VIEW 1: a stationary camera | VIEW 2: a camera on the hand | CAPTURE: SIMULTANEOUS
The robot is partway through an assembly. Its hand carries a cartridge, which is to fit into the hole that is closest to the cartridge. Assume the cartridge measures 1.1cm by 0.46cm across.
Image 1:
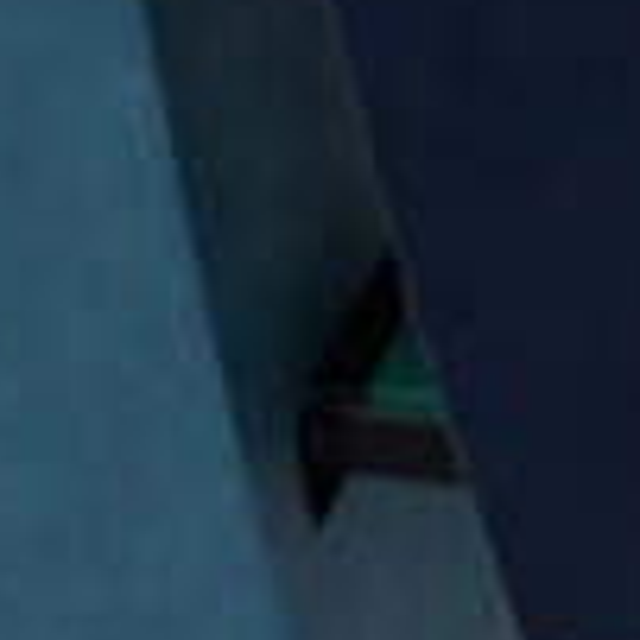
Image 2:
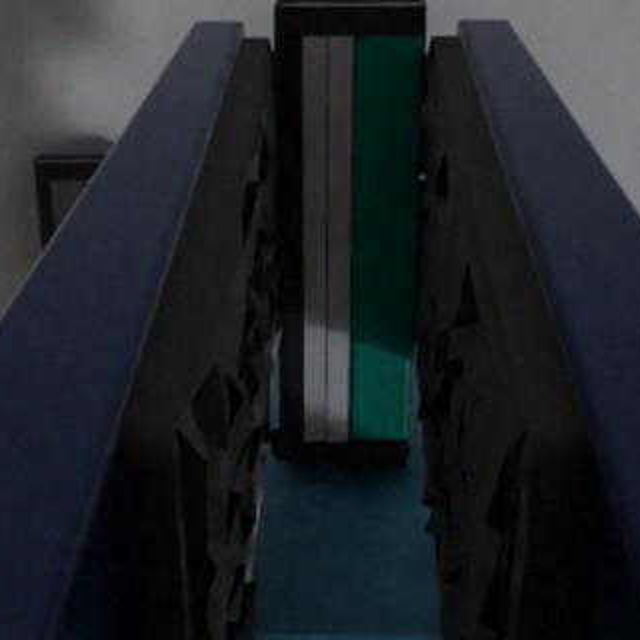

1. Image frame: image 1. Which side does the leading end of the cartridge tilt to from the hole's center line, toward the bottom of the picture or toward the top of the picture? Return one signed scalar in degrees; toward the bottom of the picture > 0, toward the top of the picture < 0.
2.0
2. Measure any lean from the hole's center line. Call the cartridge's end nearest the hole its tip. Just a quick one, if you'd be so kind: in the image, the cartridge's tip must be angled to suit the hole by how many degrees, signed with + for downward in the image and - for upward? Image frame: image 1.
-2.0°
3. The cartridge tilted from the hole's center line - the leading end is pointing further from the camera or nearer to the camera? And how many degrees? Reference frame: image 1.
Further, 1.1°
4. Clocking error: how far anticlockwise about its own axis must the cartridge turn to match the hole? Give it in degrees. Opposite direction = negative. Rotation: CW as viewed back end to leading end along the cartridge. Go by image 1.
2.4
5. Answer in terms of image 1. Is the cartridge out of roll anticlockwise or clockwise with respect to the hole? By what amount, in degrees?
Clockwise, 2.4°
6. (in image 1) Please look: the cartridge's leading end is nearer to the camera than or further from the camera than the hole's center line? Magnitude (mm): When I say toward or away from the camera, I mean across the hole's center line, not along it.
Nearer, 2 mm
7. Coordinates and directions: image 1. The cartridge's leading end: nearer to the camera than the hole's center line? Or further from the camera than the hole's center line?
Nearer
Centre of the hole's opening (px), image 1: (358, 385)
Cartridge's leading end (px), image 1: (354, 346)
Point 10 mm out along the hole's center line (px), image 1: (594, 421)
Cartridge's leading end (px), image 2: (344, 454)
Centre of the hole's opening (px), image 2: (340, 444)
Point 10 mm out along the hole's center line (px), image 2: (342, 339)
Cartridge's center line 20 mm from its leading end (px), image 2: (347, 234)
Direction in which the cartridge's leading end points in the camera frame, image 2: [0.02, 0.92, 0.38]
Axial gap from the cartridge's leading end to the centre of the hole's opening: 0 mm
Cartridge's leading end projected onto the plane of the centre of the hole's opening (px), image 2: (344, 457)
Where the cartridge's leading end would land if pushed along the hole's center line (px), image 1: (347, 344)
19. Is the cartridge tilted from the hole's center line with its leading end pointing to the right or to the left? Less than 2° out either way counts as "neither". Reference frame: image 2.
neither
